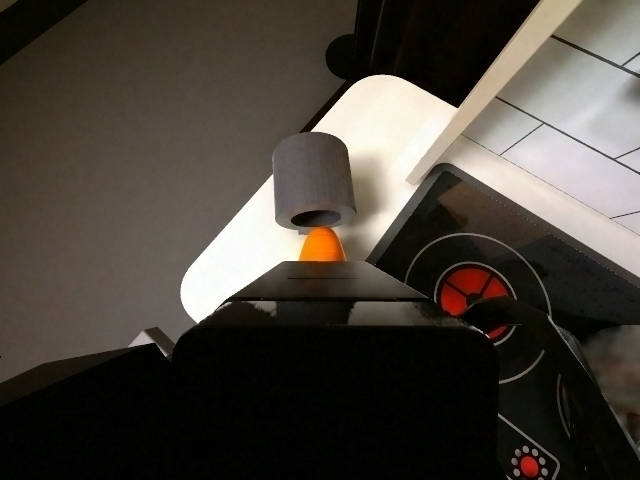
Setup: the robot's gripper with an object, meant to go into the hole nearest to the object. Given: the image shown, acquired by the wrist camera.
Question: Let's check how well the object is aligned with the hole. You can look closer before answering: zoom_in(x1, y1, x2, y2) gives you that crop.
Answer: zoom_in(250, 190, 360, 300)
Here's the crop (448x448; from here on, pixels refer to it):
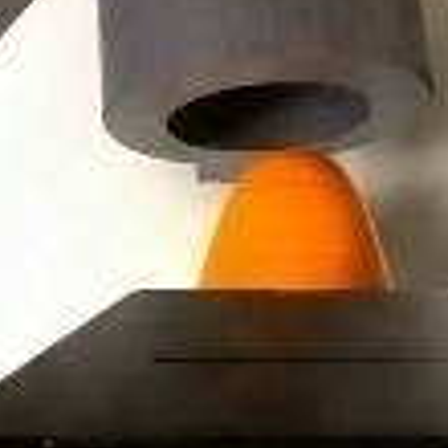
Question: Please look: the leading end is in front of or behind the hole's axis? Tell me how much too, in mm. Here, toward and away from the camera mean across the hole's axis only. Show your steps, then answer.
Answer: Leading end at (295,151), hole at (270,120)
Gap along the axis ≈ 4.9 mm
Pushed straight in, it lands at (293,122)
Its miss has a component of 3.7 px away from the viewer
Scale that way ≈ 1.98 px/mm
Offset = 3.7 / 1.98 = 1.9 mm
So: behind, 1.9 mm
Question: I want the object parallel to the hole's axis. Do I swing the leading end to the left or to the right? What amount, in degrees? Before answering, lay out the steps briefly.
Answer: Leading end at (295,151)
10 mm back along its center line: (295,213)
If it were straight, that would be at (302,212)
The difference has a component of 6.8 px to the left
At about 6.4 px/mm, that's 6.8 / 6.4 = 1.1 mm
Its back end leans asin(1.1 / 10) = 6° that way, so its leading end points to the right
So: left, 6°
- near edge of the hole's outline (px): (264,83)
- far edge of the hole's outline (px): (274,149)
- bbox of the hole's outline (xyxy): [166, 82, 372, 151]
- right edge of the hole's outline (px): (373,110)
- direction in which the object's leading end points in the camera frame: [0.01, -0.98, 0.22]
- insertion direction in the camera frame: [-0.09, -0.97, 0.22]
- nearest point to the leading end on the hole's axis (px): (272,150)
